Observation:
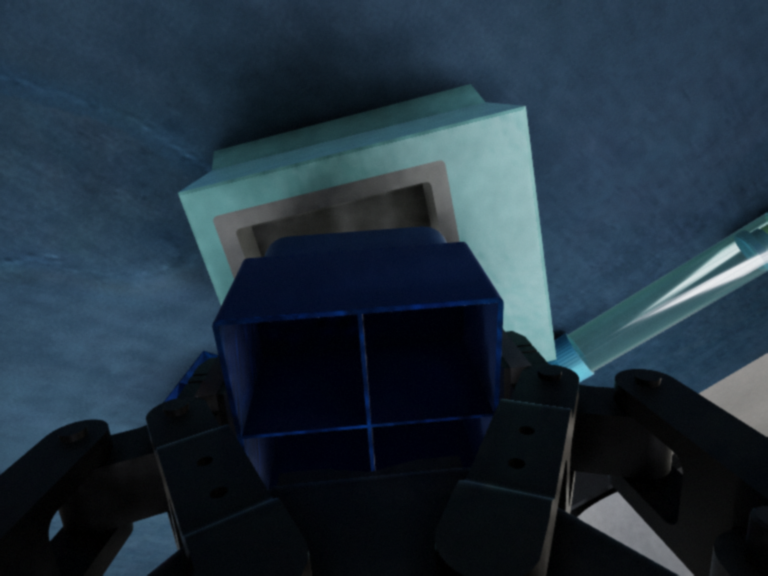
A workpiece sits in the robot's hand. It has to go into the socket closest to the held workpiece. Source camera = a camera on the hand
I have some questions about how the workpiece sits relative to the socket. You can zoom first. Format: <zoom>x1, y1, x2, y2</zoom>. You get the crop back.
<zoom>170, 0, 610, 440</zoom>
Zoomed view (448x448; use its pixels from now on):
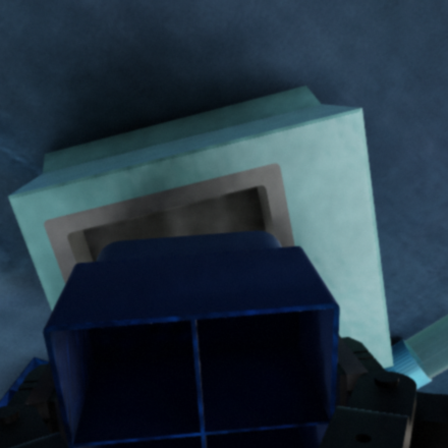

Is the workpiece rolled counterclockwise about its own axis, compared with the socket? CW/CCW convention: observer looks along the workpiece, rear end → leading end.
no

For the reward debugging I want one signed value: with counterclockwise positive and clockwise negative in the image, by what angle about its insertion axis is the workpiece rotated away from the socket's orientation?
-10°

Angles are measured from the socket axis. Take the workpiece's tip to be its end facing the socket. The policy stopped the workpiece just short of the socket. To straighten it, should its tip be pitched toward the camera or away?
Its tip should be pitched away from the camera.

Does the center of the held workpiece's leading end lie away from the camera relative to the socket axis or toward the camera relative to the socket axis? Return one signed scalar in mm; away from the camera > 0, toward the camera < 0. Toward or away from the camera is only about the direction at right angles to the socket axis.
5.1

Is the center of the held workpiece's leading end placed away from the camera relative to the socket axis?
yes

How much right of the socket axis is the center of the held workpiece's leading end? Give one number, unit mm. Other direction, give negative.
0.9

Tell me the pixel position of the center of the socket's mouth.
(190, 301)

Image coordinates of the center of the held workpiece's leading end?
(195, 319)

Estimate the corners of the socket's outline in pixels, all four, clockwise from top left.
(66, 233), (265, 184), (299, 360), (125, 403)

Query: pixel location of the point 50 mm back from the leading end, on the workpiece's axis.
(201, 409)

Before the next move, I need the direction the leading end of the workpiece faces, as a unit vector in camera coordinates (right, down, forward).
[-0.07, -0.41, 0.91]

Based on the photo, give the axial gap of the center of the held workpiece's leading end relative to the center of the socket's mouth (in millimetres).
4.3 mm

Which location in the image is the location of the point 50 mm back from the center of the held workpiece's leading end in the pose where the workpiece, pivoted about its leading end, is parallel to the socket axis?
(203, 399)

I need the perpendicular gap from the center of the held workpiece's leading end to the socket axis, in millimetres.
5.2 mm
